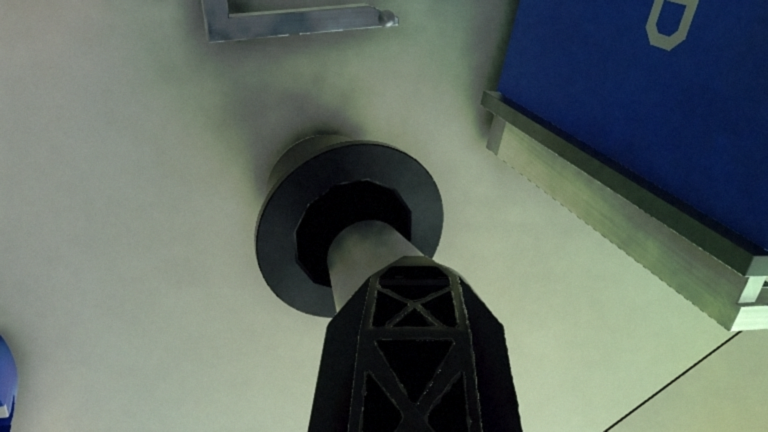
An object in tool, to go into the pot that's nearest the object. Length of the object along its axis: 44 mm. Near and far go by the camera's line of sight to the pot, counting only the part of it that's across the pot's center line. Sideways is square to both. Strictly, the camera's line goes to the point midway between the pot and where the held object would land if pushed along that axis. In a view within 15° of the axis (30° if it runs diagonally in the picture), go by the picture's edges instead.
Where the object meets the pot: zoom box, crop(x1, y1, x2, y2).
crop(260, 140, 500, 380)
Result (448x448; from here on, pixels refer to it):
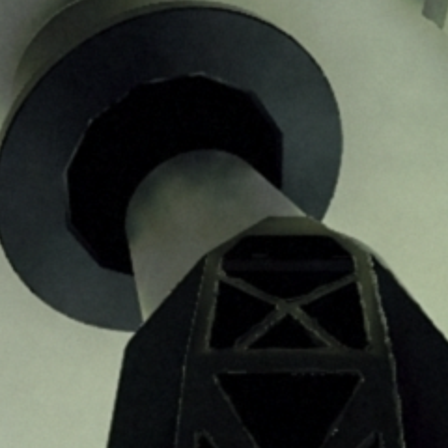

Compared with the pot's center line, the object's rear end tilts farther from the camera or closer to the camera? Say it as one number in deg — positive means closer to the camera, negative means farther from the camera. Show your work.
Leading end at (196, 213)
10 mm back along its center line: (217, 251)
If it were straight, that would be at (220, 251)
The difference has a component of 1.2 px closer to the camera
At about 6.08 px/mm, that's 1.2 / 6.08 = 0.2 mm
Its rear end leans asin(0.2 / 10) = 1° that way, so its leading end points farther from the camera
So: 1

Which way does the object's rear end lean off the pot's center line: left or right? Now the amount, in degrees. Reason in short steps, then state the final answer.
Leading end at (196, 213)
10 mm back along its center line: (217, 251)
If it were straight, that would be at (220, 251)
The difference has a component of 2.6 px left
At about 7.67 px/mm, that's 2.6 / 7.67 = 0.3 mm
Its rear end leans asin(0.3 / 10) = 2° that way, so its leading end points right
So: 2 degrees left

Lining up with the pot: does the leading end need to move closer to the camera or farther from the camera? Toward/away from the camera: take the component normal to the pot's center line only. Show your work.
Leading end at (196, 213), pot at (176, 180)
Gap along the axis ≈ 1.9 mm
Pushed straight in, it lands at (192, 207)
Its miss has a component of 31.2 px farther from the camera
Scale that way ≈ 6.0 px/mm
Offset = 31.2 / 6.0 = 5.2 mm
So: closer
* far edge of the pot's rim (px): (225, 254)
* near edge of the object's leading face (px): (161, 160)
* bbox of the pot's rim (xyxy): [67, 77, 279, 275]
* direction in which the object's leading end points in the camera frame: [-0.30, -0.44, 0.84]
